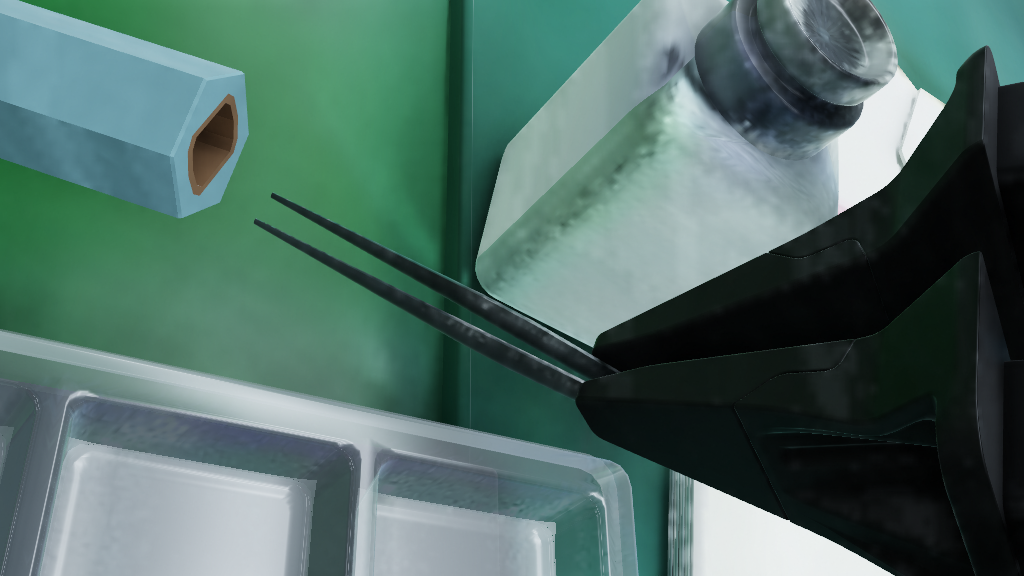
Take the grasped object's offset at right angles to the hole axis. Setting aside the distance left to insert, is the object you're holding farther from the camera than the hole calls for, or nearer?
Farther

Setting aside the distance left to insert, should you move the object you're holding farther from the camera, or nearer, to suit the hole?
Nearer

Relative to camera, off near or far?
Far

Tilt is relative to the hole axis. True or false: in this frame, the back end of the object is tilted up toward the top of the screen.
False

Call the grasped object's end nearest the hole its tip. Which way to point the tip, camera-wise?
Away from the camera.

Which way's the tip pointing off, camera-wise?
Toward the camera.

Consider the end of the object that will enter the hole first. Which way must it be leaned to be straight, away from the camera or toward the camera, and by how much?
Away from the camera, 11°

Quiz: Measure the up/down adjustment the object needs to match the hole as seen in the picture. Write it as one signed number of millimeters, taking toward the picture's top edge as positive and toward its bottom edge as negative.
+8 mm

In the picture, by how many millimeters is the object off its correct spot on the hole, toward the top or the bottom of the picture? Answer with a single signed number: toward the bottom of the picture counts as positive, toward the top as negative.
+8 mm

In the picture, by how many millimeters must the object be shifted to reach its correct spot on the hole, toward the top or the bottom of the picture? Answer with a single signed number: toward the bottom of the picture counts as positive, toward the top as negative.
-8 mm
